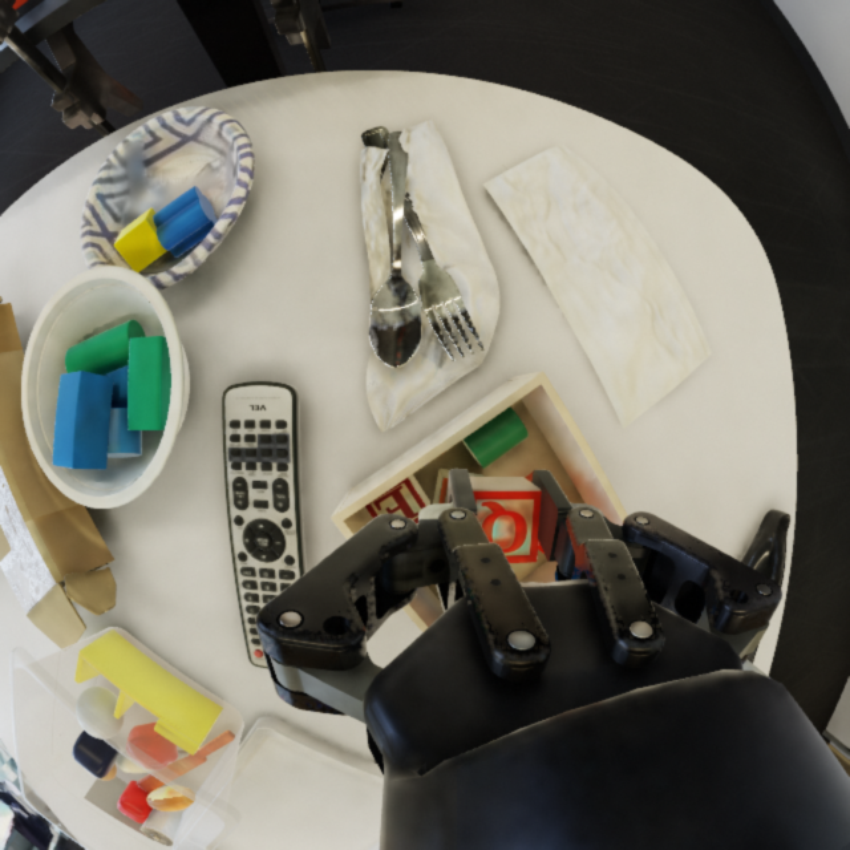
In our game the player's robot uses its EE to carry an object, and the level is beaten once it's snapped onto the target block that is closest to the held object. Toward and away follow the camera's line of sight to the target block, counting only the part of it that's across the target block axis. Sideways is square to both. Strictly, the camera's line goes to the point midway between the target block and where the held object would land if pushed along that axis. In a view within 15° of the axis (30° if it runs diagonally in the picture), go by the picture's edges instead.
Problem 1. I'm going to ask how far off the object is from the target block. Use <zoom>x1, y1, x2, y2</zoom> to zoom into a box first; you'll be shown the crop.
<zoom>380, 390, 540, 550</zoom>
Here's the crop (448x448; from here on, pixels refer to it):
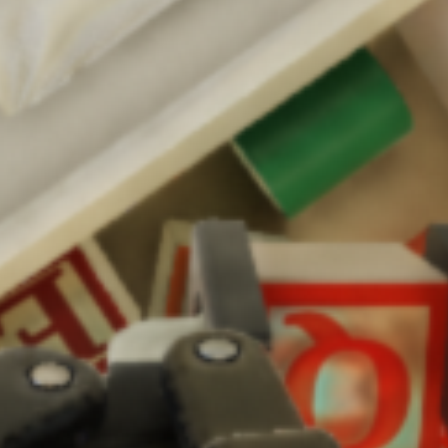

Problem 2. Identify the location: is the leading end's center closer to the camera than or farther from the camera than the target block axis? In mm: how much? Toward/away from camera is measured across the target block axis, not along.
8 mm closer

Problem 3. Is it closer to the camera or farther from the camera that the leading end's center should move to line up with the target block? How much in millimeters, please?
8 mm farther

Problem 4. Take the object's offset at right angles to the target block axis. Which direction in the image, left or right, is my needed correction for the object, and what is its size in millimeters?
Left, 11 mm

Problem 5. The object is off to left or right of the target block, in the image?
Right

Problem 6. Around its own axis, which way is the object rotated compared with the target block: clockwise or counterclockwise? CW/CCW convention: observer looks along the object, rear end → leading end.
counterclockwise

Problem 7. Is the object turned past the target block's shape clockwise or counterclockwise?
counterclockwise

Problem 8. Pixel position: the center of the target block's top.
(233, 322)

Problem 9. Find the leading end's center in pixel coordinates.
(309, 333)

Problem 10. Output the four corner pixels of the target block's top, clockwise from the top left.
(175, 241), (315, 262), (288, 398), (150, 380)

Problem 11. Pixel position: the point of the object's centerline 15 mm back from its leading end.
(326, 358)

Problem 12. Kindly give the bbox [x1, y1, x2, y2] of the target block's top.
[150, 241, 315, 398]

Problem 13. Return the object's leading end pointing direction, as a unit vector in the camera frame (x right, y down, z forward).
[-0.02, -0.05, 1.00]

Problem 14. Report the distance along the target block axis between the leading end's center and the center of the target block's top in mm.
Can't tell exactly from this far: about 34 to 59 mm. A closer look would help.

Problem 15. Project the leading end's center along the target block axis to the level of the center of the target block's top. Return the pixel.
(258, 264)

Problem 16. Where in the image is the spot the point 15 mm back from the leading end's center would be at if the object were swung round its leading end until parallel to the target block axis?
(328, 359)

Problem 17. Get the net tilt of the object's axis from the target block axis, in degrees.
1
